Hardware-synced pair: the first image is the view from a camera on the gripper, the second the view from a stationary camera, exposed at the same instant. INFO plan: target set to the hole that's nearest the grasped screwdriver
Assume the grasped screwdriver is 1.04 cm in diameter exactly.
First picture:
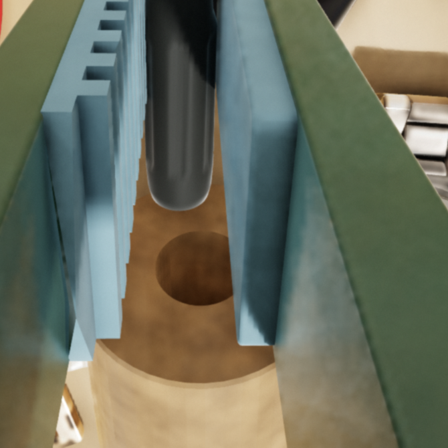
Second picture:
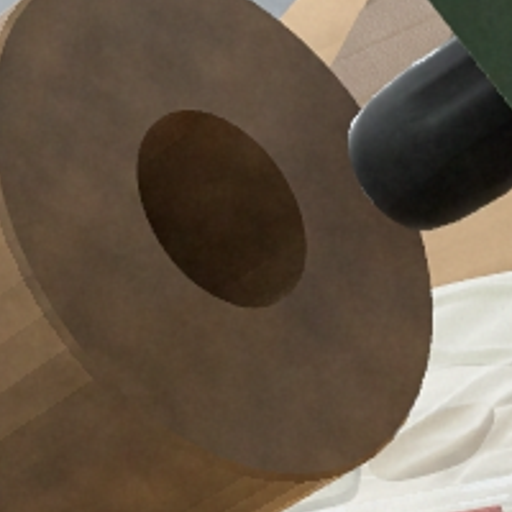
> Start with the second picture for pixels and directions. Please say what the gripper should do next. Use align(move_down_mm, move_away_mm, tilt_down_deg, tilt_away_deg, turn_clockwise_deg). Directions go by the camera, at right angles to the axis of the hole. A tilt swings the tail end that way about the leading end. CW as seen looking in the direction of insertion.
align(-4.5, -3.7, 1, 1, 0)
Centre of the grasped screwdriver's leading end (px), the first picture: (179, 194)
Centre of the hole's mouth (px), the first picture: (201, 265)
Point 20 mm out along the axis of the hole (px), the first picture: (200, 167)
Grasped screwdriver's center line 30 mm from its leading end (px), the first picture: (178, 28)
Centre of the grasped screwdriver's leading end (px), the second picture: (391, 175)
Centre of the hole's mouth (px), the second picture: (223, 207)
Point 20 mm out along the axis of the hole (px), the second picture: (422, 71)
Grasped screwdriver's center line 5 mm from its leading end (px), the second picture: (441, 141)
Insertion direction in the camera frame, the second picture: [-0.66, 0.48, 0.58]
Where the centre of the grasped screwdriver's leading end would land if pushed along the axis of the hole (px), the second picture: (288, 243)
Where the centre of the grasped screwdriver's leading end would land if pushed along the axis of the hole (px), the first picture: (181, 242)
